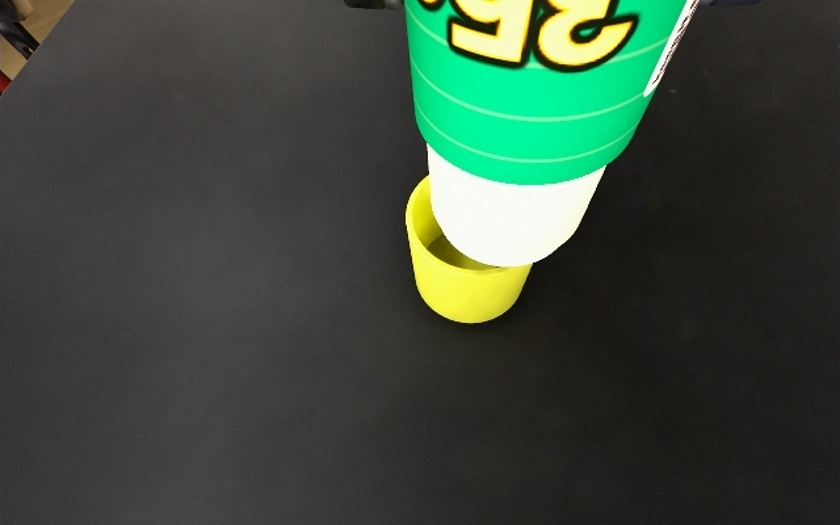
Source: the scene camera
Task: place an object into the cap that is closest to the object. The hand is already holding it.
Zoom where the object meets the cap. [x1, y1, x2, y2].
[270, 0, 750, 480]
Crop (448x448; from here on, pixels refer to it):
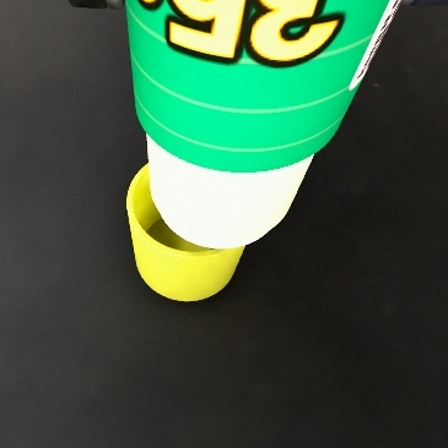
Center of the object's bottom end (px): [217, 197]
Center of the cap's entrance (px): [191, 199]
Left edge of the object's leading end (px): [157, 190]
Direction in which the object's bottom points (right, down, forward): [0.07, 0.50, 0.86]
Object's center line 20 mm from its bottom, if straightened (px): [233, 124]
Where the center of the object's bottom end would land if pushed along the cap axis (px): [212, 220]

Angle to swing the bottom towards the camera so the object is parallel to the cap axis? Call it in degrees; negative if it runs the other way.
-2

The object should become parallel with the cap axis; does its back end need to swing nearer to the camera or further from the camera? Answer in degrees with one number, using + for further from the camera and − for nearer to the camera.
-2

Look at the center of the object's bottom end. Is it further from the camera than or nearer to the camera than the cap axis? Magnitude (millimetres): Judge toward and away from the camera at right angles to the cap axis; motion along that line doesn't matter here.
5 mm nearer

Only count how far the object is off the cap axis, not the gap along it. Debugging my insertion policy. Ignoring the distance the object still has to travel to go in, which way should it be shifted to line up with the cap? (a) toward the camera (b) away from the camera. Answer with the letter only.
b

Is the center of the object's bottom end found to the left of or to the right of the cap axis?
Right
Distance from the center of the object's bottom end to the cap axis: 7 mm
